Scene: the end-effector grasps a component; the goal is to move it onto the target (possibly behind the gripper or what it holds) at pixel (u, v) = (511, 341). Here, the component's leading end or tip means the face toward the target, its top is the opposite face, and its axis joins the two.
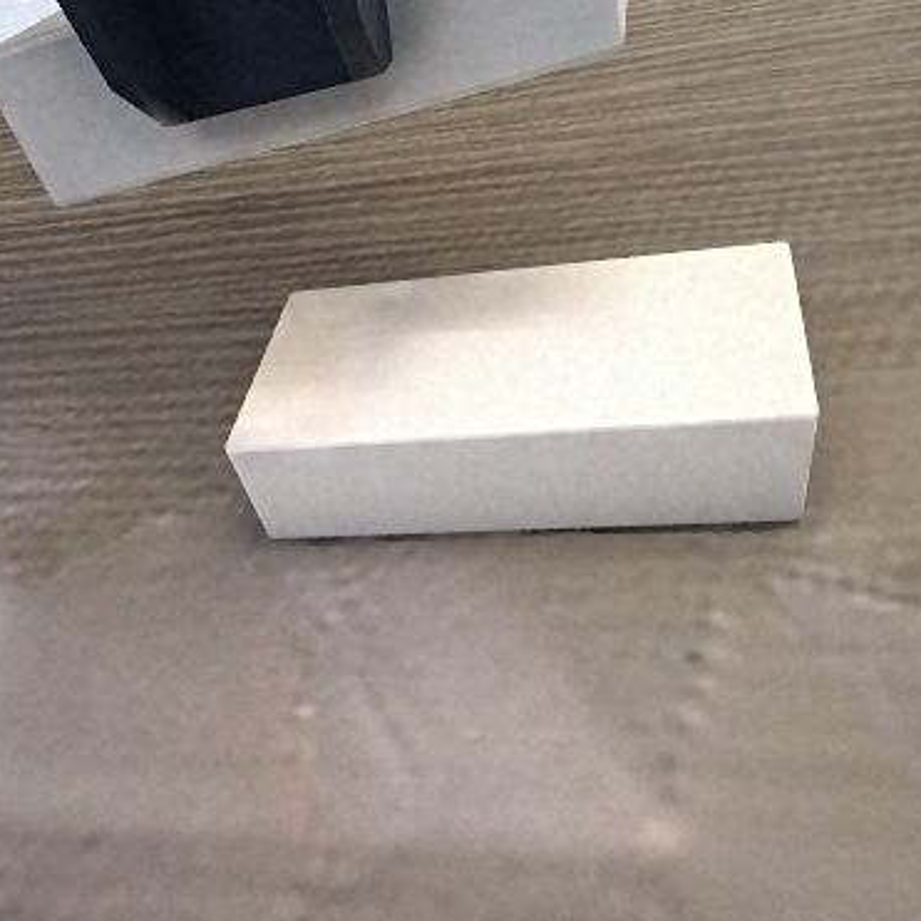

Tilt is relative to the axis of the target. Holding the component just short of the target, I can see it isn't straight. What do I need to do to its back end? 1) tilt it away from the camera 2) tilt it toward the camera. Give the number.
2

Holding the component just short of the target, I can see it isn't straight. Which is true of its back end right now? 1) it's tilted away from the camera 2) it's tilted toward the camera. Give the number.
1

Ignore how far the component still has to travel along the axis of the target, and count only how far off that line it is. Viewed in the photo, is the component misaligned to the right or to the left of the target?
Left

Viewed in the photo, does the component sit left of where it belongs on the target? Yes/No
Yes

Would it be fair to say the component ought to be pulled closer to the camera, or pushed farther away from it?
pulled

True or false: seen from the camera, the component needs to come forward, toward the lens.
True

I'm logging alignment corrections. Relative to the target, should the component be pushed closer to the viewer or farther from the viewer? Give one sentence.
It should be pushed closer to the viewer.

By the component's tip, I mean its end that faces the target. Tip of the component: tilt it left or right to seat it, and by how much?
Left by 4°

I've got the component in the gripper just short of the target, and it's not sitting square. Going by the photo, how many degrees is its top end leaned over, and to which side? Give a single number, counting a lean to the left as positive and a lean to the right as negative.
4°

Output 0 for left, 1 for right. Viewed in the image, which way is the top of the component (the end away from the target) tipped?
0
